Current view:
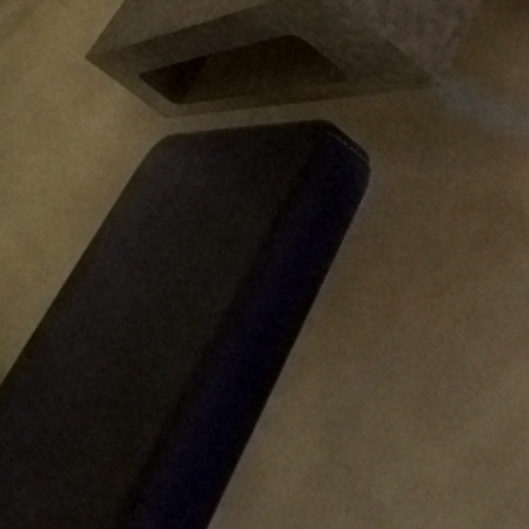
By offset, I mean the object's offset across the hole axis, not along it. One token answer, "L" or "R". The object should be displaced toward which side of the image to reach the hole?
L
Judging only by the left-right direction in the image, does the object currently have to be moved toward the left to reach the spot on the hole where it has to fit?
Yes
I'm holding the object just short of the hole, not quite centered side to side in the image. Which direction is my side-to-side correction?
Leftward.
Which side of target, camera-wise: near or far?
Near.
